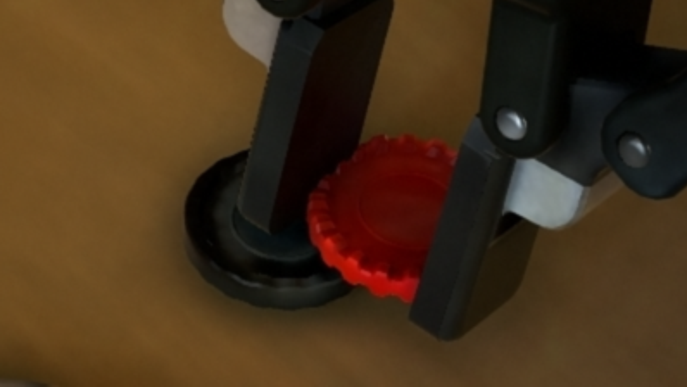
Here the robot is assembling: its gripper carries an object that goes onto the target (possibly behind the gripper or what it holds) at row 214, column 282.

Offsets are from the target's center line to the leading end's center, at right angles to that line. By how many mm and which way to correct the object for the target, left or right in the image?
19.9 mm left

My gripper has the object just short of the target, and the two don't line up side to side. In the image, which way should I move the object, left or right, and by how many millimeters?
Left, 19.9 mm

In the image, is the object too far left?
No

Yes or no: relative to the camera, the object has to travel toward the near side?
No

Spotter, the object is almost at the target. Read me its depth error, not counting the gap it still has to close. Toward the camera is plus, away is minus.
+5.8 mm

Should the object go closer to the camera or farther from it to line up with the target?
Farther
